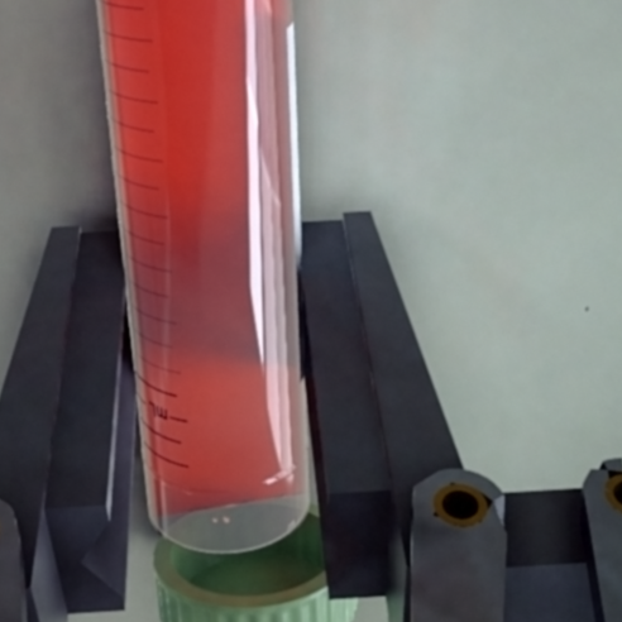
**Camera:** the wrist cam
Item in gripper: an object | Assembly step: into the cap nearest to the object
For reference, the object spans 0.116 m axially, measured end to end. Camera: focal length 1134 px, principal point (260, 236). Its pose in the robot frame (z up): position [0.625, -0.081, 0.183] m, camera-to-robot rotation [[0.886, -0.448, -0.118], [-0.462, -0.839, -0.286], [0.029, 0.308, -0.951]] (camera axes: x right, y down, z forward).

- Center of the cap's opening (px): (254, 547)
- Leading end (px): (229, 503)
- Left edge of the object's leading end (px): (148, 509)
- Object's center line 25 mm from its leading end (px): (220, 377)
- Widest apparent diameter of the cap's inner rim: 166 px
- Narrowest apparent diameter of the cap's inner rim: 90 px
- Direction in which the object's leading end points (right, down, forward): [0.04, 0.91, 0.41]
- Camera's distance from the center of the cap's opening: 19.9 cm
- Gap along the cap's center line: 6.2 mm
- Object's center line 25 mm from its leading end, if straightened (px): (218, 368)
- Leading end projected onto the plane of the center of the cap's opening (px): (231, 535)

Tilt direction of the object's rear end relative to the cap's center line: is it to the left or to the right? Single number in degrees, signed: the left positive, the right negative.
-0.7

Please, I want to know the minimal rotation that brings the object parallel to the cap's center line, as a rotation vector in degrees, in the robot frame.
[-7, 3, 1]

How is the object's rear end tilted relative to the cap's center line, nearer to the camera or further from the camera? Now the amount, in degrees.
7.4 deg nearer

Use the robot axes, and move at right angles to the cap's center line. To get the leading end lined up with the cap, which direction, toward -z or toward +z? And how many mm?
4.3 mm +z

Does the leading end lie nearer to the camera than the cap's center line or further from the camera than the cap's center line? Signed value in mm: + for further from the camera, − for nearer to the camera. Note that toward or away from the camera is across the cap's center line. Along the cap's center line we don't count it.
4.4

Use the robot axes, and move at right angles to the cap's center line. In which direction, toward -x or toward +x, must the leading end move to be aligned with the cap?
+x

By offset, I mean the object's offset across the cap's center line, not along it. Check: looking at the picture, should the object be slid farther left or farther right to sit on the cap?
Farther right

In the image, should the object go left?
No
